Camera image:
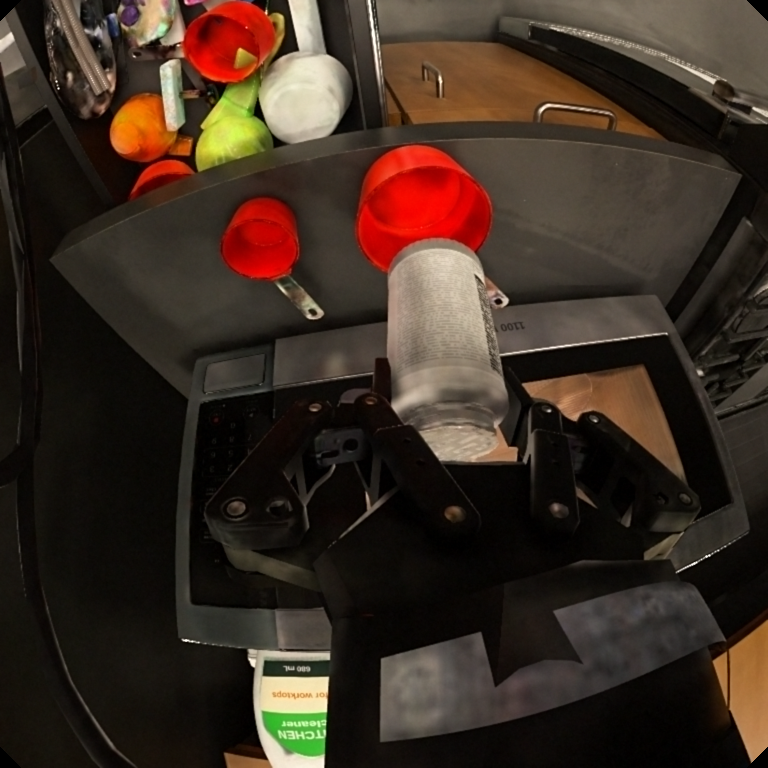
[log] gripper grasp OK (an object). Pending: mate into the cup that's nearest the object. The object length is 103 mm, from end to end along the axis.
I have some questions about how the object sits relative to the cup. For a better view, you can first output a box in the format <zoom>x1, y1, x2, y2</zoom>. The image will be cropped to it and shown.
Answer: <zoom>210, 70, 620, 480</zoom>
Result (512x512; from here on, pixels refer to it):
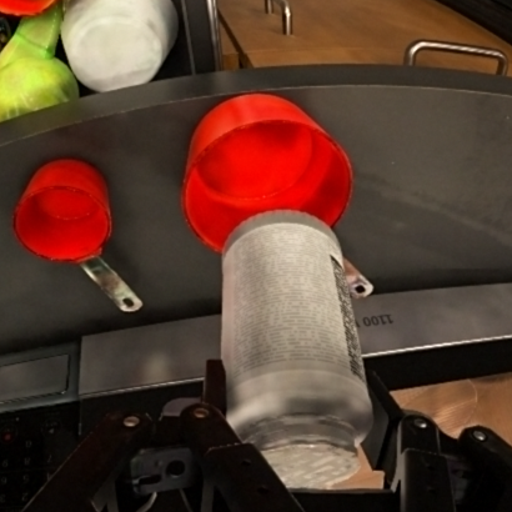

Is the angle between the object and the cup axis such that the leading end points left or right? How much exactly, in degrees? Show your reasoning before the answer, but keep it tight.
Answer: Leading end at (281,252)
50 mm back along its center line: (289,340)
If it were straight, that would be at (306,342)
The difference has a component of 16.1 px left
At about 2.6 px/mm, that's 16.1 / 2.6 = 6.2 mm
Its rear end leans asin(6.2 / 50) = 7° that way, so its leading end points right
=> right, 7°

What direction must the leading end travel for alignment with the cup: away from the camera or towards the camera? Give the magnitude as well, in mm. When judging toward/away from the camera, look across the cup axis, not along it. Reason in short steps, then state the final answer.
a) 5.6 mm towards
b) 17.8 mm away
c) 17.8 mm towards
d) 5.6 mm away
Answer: Leading end at (281,252), cup at (269,197)
Gap along the axis ≈ 48.2 mm
Pushed straight in, it lands at (261,191)
Its miss has a component of 8.3 px towards the camera
Scale that way ≈ 1.48 px/mm
Offset = 8.3 / 1.48 = 5.6 mm
=> d

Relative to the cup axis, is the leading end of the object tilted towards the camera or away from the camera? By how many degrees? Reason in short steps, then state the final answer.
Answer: If it were straight, the object would be seen about 45° from end-on
It's seen about 42° from end-on
Its rear end leans 45 - 42 = 3° towards the camera, so its leading end points away from the camera
=> away, 3°

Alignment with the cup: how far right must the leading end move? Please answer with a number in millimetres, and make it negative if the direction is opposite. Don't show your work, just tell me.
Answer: 2.8

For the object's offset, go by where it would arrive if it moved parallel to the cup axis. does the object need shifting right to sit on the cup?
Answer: yes
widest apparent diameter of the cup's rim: 165 px
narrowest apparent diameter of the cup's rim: 131 px
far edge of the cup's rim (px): (287,253)
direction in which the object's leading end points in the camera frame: [0.02, -0.86, 0.51]
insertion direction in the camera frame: [-0.12, -0.87, 0.49]
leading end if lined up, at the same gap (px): (289,259)
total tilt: 8°
